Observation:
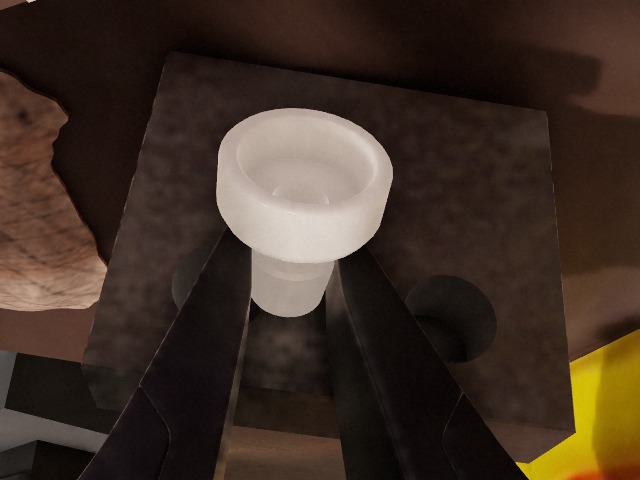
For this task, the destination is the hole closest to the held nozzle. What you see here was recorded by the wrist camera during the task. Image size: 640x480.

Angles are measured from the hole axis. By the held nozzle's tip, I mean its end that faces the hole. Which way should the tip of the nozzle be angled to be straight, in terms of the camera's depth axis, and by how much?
Away from the camera, 16°
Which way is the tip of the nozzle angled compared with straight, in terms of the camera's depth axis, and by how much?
Toward the camera, 16°
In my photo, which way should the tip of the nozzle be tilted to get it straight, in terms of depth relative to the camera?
Away from the camera
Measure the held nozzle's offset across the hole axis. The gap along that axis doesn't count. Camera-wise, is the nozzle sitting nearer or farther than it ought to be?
nearer
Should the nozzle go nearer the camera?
No
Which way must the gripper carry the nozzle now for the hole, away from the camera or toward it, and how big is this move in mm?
Away from the camera, 1.4 mm.
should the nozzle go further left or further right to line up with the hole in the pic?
further left
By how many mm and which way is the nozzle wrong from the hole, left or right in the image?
10.8 mm right
